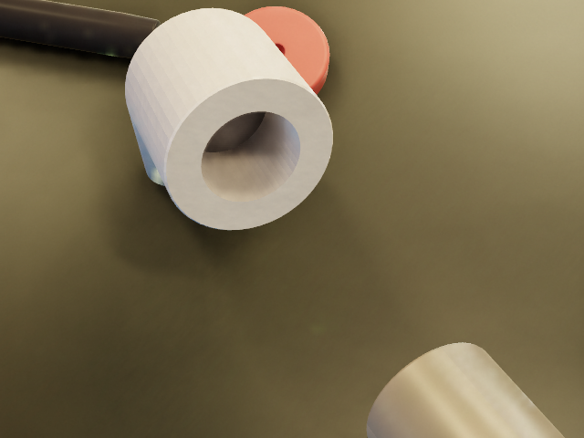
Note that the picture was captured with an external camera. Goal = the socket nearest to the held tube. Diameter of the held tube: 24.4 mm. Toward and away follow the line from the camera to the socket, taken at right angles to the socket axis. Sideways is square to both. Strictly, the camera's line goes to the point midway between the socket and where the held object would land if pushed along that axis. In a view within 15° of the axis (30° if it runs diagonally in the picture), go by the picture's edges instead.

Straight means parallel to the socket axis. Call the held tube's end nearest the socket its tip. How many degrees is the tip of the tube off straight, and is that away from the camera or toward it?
3°, toward the camera

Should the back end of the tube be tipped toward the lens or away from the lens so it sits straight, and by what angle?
Toward the lens, 3°

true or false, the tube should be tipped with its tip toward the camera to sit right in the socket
false

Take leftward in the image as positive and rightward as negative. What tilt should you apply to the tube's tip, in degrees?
-5°

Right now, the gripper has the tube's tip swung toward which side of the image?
Left

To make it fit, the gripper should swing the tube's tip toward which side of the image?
Right

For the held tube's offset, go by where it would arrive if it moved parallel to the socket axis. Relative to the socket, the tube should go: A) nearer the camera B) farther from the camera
B

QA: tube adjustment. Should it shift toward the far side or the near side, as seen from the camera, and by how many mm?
Far side, 18 mm
